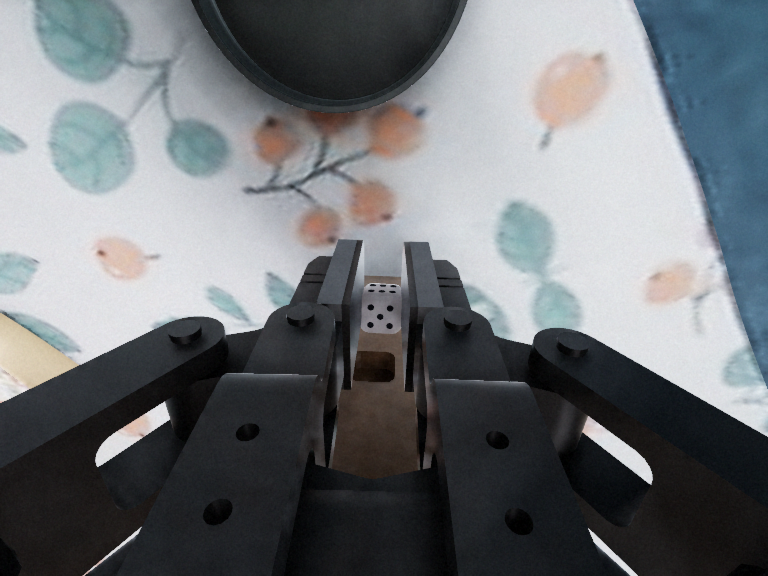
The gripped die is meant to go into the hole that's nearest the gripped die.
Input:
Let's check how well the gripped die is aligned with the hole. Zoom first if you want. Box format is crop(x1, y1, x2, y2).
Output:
crop(300, 270, 440, 410)
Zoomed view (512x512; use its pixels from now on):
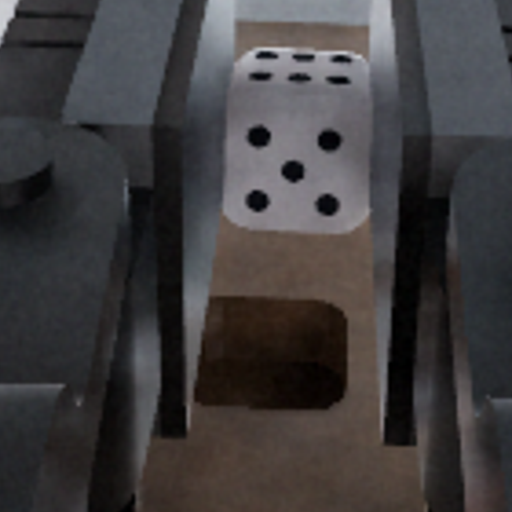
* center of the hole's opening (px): (264, 350)
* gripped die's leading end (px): (297, 208)
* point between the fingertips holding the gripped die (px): (300, 49)
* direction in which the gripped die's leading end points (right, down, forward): [-0.03, 0.93, 0.36]
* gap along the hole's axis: 14.8 mm
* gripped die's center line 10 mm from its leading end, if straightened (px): (300, 102)
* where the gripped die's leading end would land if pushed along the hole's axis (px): (293, 349)
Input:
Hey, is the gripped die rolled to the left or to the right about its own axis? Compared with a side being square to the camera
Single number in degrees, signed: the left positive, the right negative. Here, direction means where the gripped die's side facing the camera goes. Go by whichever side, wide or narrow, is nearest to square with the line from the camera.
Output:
4
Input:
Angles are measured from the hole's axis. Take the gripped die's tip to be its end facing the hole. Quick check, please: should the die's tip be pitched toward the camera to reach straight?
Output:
No
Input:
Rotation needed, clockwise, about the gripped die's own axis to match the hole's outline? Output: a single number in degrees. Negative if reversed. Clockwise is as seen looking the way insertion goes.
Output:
-3
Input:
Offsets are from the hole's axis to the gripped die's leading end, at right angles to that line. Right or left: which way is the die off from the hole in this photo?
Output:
It's off to the right.
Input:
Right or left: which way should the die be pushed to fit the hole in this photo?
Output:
It should be pushed to the left.
